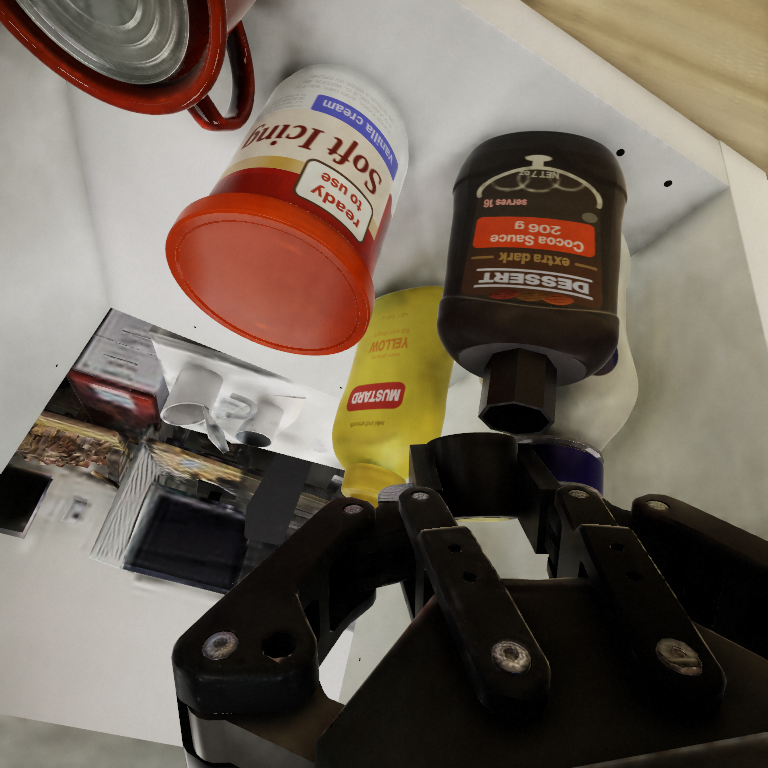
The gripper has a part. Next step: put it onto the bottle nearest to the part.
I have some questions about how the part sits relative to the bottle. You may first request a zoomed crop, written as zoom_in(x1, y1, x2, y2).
zoom_in(360, 380, 580, 600)
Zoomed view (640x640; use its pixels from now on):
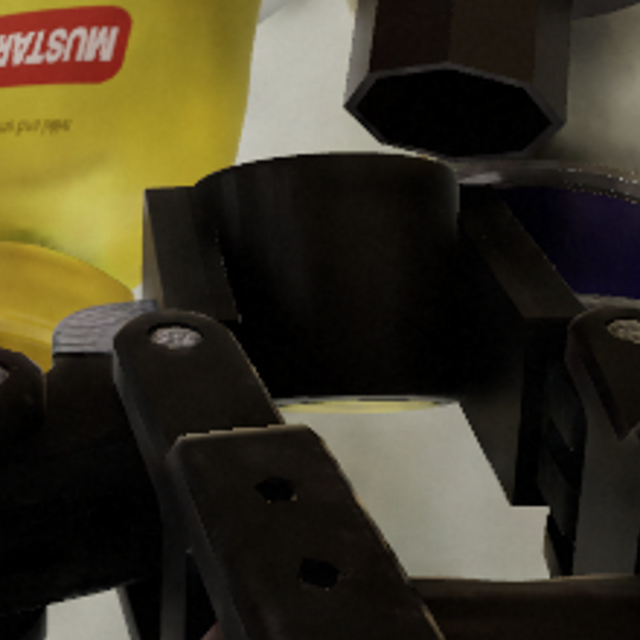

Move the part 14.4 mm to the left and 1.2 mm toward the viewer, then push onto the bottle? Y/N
No. That move goes the wrong way. Tilt the part's back end 11.8 degrees to the left and 11.4 degrees toward the viewer, pivoting on its leading end. Move the part 14.4 mm to the right and 1.2 mm toward the viewer. Then guide it straight on.

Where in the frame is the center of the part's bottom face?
(322, 183)

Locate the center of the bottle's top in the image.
(451, 115)

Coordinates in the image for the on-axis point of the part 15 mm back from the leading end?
(332, 307)

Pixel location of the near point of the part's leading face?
(326, 151)

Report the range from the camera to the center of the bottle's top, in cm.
17.3 cm

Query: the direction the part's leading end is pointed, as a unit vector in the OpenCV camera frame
[-0.01, -0.94, 0.35]

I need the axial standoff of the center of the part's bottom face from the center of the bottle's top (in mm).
11.0

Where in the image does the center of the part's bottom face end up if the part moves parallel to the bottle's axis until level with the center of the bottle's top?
(333, 104)
